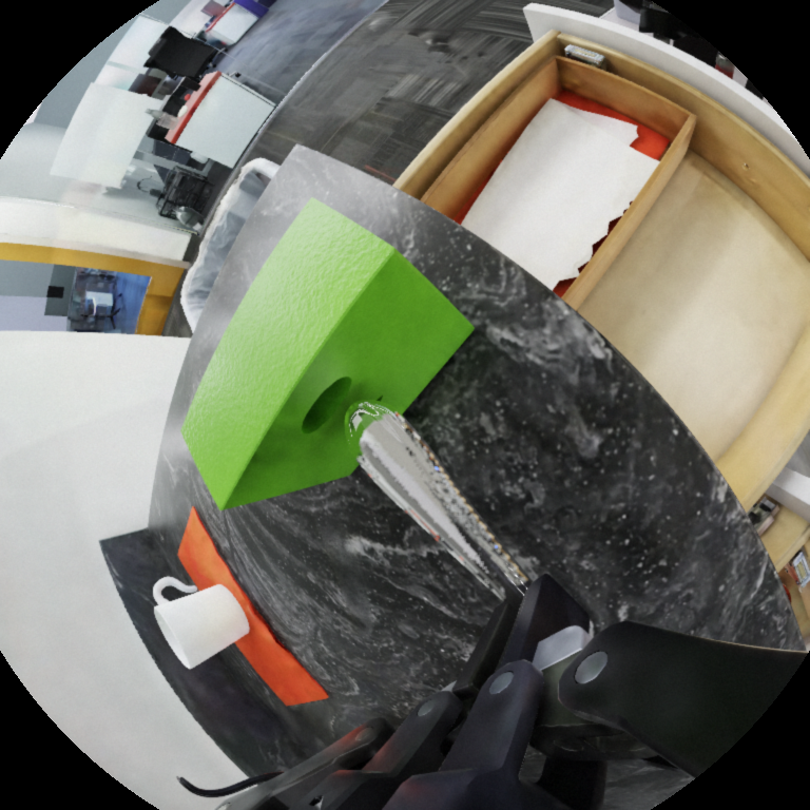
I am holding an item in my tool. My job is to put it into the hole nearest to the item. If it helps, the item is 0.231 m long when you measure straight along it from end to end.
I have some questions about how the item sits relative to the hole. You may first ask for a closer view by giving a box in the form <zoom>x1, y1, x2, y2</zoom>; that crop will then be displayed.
<zoom>170, 320, 480, 630</zoom>
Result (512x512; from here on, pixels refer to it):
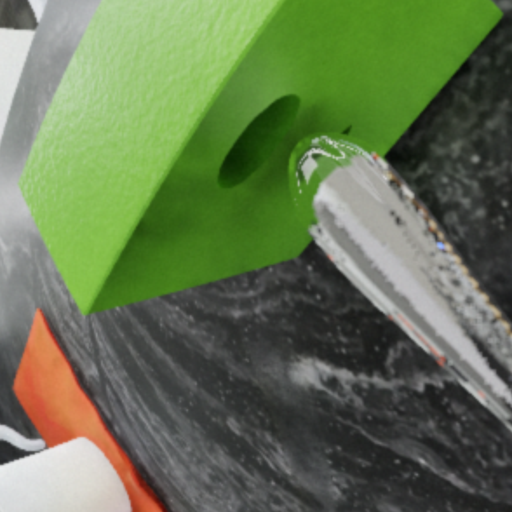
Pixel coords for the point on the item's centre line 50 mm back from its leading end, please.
(474, 336)
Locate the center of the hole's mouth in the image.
(257, 143)
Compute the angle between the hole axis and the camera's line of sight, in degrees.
62°
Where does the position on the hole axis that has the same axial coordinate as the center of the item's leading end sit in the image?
(266, 153)
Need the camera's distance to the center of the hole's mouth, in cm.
10.3 cm
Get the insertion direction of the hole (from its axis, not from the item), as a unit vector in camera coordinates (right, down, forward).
[-0.66, -0.68, 0.32]
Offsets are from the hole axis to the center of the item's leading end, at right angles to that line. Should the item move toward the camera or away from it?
toward
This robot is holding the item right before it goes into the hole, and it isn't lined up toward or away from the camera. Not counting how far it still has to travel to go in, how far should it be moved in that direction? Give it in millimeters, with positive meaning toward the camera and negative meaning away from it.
+6.8 mm
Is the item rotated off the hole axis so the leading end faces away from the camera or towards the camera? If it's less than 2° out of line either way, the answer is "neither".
neither
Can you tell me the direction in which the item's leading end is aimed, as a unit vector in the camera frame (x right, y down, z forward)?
[-0.66, -0.68, 0.34]
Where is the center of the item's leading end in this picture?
(300, 144)
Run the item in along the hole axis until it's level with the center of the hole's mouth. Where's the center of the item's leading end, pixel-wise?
(291, 134)
